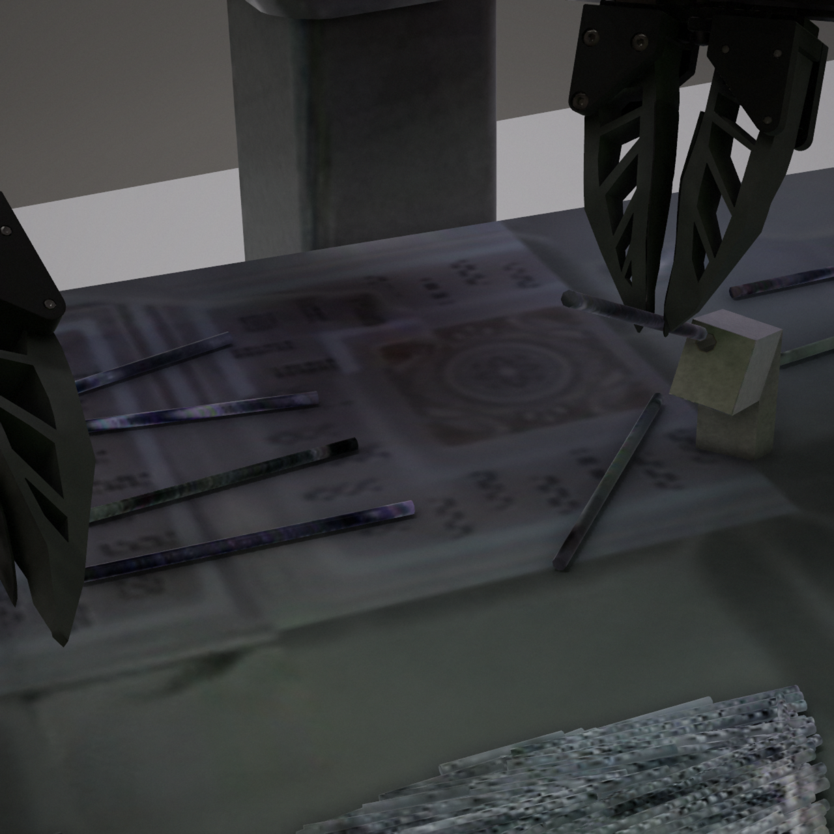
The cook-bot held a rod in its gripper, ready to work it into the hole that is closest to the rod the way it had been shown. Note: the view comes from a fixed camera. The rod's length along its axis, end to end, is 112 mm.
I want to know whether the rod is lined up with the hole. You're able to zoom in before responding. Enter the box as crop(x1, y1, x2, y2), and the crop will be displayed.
crop(640, 270, 740, 370)
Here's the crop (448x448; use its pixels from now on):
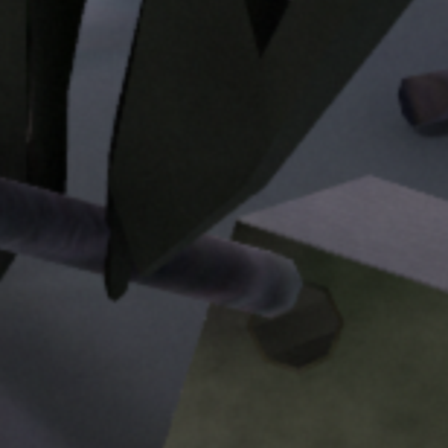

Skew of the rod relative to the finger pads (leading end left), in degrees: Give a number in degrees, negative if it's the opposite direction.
-1.4
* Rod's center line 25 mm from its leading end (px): (157, 254)

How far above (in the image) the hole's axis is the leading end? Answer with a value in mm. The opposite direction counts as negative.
3.1

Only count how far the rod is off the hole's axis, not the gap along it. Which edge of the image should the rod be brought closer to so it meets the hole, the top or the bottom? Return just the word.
bottom

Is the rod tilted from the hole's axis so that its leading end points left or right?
Right

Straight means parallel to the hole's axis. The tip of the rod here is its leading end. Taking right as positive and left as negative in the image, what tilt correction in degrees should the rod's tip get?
-5.3°
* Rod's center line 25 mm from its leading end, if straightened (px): (186, 314)

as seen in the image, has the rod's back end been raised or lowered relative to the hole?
it's been raised.

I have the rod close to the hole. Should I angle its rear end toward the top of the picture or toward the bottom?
Bottom
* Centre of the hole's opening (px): (295, 324)
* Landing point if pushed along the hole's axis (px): (278, 281)
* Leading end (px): (270, 284)
